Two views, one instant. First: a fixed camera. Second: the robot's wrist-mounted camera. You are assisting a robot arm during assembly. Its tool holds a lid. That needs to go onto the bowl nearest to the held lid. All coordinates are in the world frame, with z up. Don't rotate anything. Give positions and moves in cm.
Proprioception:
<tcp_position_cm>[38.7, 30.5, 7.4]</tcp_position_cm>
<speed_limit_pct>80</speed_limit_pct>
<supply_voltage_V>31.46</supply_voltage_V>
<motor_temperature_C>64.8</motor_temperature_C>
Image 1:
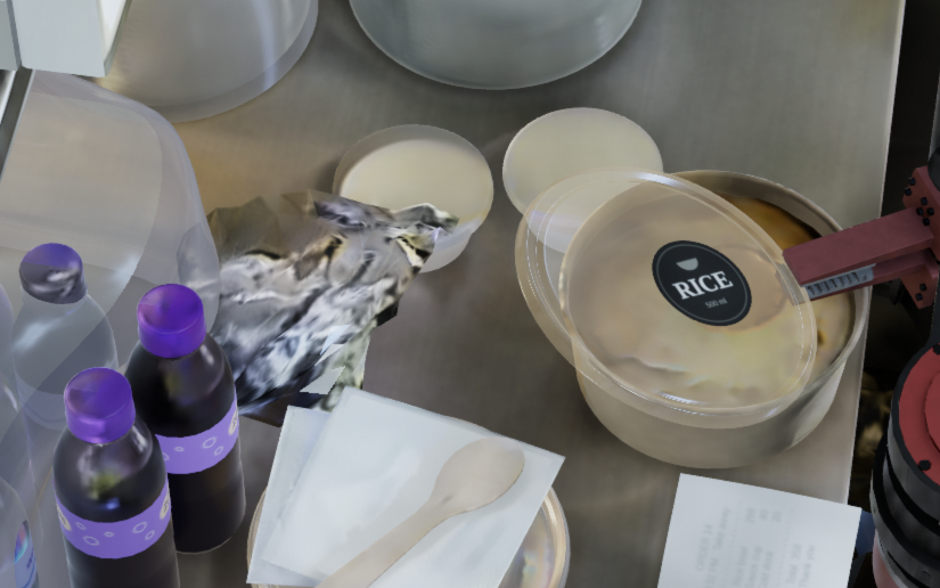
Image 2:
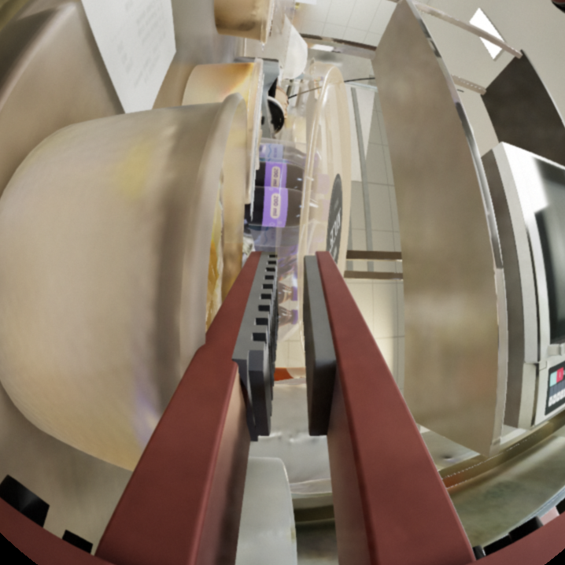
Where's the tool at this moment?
[38.7, 30.5, 7.4]
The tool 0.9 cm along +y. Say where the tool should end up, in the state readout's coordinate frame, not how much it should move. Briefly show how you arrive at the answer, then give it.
Now at [38.7, 30.5, 7.4]
Move by [0.0, 0.9, 0.0]
x: 38.7 + 0.0 = 38.7
y: 30.5 + 0.9 = 31.4
z: 7.4 + 0.0 = 7.4
So: [38.7, 31.4, 7.4]
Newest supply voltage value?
31.46 V
